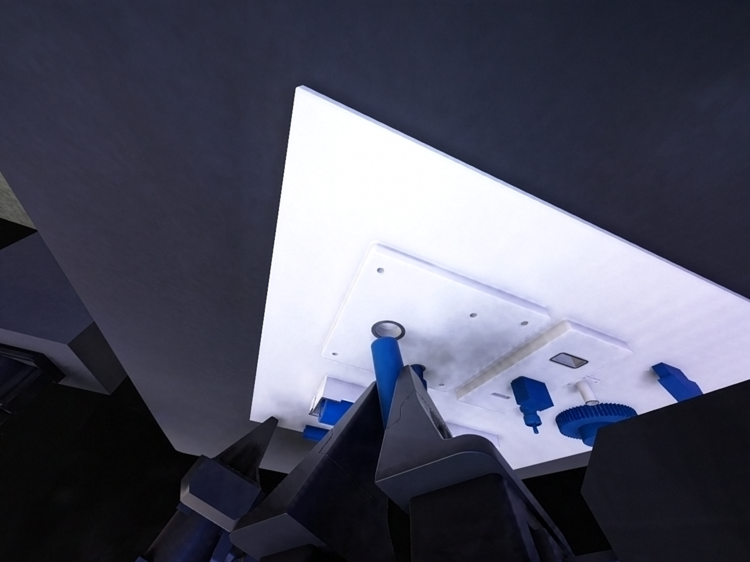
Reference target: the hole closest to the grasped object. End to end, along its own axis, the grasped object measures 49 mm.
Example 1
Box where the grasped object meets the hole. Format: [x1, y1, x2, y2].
[310, 250, 440, 380]
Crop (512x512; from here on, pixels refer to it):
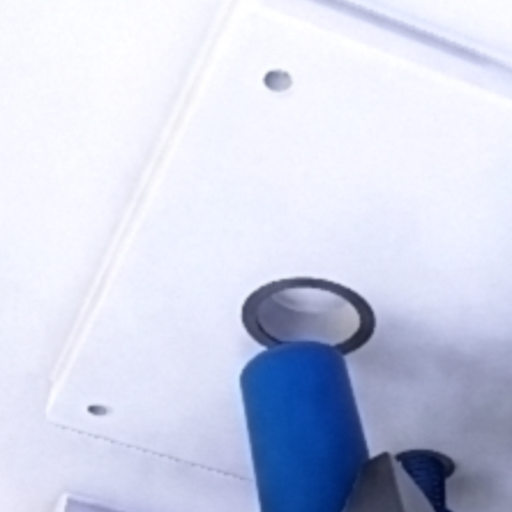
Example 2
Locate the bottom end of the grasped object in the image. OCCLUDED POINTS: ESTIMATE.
(292, 371)
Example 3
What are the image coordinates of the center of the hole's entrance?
(307, 320)
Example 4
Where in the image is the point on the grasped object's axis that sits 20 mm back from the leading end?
(318, 496)
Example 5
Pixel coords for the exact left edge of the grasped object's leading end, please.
(238, 377)
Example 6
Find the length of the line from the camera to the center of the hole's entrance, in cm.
16.8 cm
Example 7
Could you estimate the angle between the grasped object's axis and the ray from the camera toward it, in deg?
57°
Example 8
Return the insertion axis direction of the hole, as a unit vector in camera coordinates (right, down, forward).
[0.10, -0.67, 0.74]
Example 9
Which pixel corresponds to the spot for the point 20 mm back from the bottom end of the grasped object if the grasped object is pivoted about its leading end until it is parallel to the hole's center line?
(282, 497)
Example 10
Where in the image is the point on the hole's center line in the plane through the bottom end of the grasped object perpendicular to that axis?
(302, 397)
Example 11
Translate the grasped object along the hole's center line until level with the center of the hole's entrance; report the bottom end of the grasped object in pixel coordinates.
(298, 293)
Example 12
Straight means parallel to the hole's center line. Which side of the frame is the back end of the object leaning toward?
Right
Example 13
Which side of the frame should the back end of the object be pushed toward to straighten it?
Left
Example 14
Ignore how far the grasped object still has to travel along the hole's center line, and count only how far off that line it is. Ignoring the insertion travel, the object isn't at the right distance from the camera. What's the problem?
It's too close to the camera.
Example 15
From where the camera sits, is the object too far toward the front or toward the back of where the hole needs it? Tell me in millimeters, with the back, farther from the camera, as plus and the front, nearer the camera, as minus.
-7.0 mm
